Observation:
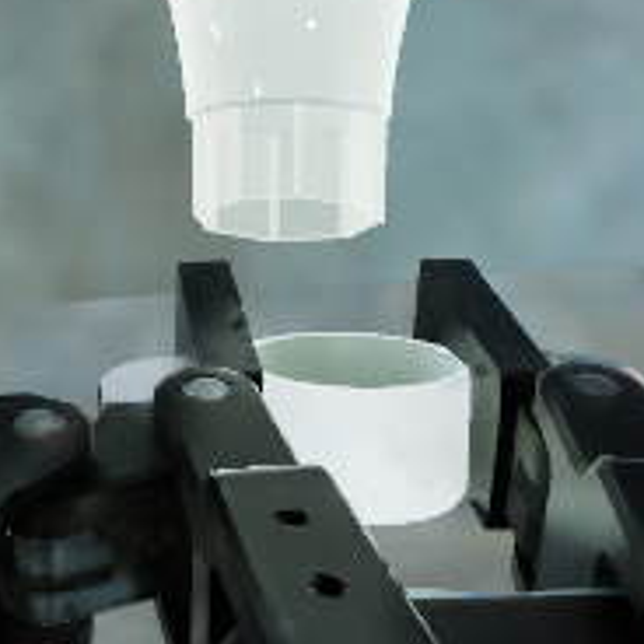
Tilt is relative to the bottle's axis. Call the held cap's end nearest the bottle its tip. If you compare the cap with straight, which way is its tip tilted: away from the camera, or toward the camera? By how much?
Away from the camera, 6.8 degrees

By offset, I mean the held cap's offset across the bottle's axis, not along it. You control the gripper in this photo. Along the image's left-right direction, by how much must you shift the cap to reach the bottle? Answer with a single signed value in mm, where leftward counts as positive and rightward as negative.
+8.6 mm

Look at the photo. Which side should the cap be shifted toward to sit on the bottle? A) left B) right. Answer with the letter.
A

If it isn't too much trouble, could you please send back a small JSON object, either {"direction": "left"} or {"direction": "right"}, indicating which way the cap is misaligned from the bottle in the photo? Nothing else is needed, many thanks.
{"direction": "right"}

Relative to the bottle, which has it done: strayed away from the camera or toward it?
toward

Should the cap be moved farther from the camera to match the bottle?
Yes
